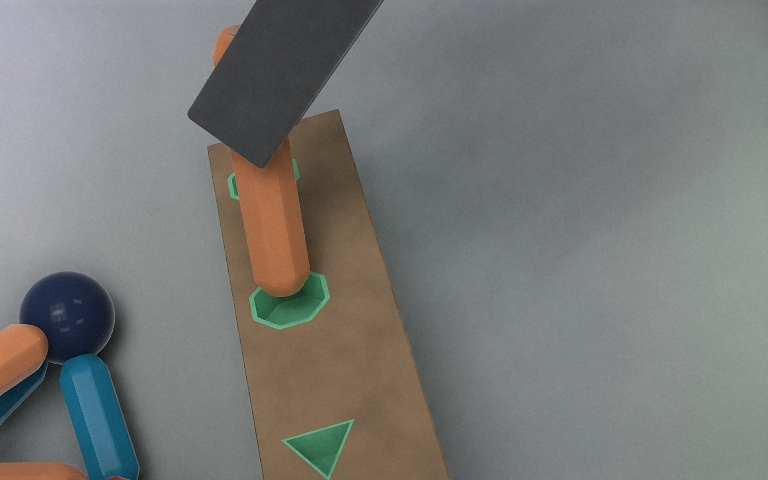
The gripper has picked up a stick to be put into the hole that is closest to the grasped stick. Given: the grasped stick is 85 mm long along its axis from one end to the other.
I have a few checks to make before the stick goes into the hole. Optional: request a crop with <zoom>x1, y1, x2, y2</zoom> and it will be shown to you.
<zoom>160, 160, 380, 380</zoom>
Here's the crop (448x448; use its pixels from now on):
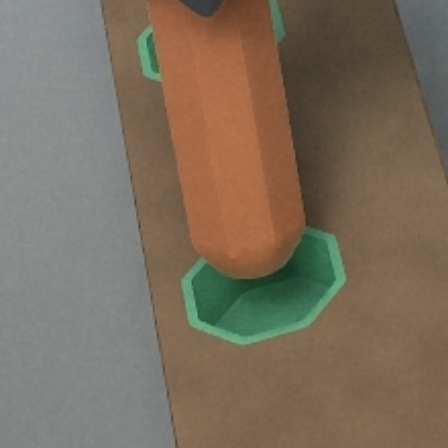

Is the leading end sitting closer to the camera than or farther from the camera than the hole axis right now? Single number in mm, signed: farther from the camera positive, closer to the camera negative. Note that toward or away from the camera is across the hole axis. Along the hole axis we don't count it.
3.1

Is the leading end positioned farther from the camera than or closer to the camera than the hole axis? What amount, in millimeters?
3.1 mm farther

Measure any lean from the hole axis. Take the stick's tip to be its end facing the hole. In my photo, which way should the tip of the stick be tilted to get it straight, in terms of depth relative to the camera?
Away from the camera

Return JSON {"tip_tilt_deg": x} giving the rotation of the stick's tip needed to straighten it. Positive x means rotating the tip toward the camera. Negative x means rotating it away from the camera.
{"tip_tilt_deg": -12}

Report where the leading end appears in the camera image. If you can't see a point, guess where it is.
(253, 260)

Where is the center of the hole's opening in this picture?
(263, 280)

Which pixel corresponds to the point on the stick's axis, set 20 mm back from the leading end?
(233, 146)

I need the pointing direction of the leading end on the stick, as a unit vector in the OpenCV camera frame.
[0.11, 0.86, 0.50]

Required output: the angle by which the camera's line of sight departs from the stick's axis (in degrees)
59

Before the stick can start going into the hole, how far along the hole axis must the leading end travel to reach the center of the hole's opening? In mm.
1.6 mm

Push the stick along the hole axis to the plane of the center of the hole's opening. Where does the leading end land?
(255, 267)
